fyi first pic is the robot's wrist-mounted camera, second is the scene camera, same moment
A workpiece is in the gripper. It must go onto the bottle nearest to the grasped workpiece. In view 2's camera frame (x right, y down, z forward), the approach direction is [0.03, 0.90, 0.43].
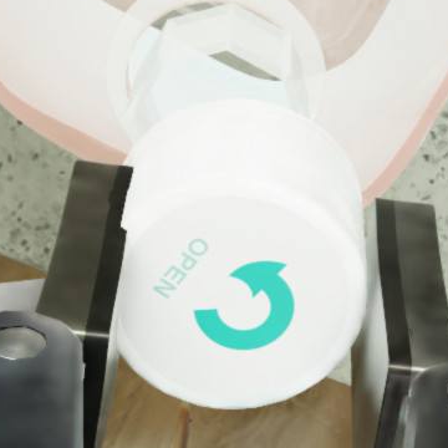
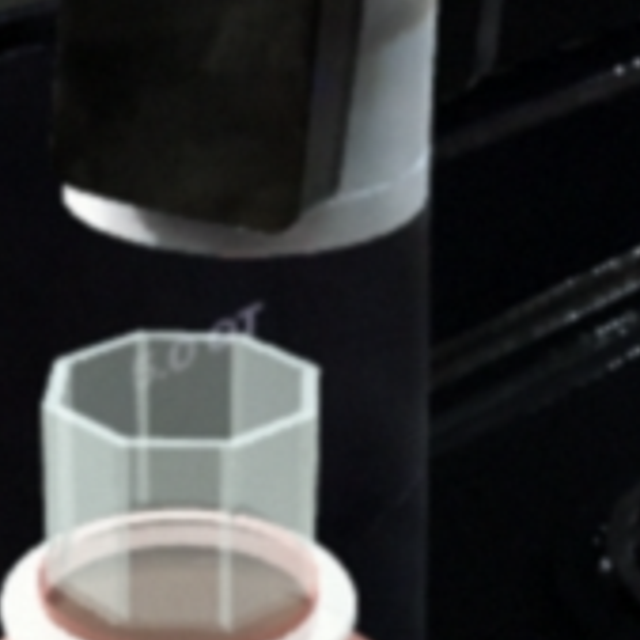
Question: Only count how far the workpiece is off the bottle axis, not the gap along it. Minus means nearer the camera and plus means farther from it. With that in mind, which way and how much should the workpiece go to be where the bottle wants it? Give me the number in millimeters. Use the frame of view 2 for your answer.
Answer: -2 mm
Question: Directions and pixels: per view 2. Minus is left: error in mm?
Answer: 5 mm
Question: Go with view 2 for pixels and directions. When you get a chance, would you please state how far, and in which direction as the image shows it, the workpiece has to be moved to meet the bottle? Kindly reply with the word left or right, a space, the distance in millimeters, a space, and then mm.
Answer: left 5 mm
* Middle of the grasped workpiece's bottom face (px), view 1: [239, 209]
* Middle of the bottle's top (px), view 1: [218, 128]
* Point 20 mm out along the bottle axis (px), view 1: [210, 188]
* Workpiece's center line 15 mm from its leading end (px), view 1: [234, 265]
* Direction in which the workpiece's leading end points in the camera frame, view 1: [-0.06, -0.36, 0.93]
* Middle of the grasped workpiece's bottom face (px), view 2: [243, 190]
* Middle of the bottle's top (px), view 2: [183, 386]
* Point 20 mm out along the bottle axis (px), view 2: [184, 168]
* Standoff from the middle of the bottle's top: 17 mm
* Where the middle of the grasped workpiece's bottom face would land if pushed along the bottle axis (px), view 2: [240, 377]
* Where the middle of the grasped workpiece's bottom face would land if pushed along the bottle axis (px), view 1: [243, 156]
